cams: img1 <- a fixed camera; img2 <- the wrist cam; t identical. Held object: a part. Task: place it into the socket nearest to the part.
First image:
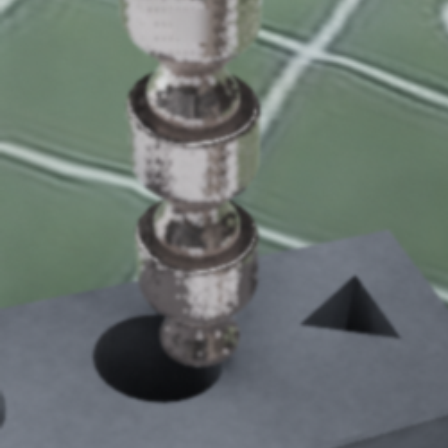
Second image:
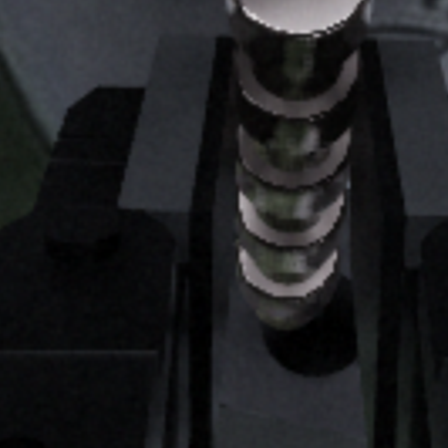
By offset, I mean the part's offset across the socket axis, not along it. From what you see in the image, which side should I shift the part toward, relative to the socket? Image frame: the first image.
The left

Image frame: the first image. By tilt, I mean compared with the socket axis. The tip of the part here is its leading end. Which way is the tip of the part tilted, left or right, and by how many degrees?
Right, 4.5 degrees

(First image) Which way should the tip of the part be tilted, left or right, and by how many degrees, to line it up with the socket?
Left, 4.5 degrees

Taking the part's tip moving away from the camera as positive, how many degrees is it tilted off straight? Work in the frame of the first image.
3.4°
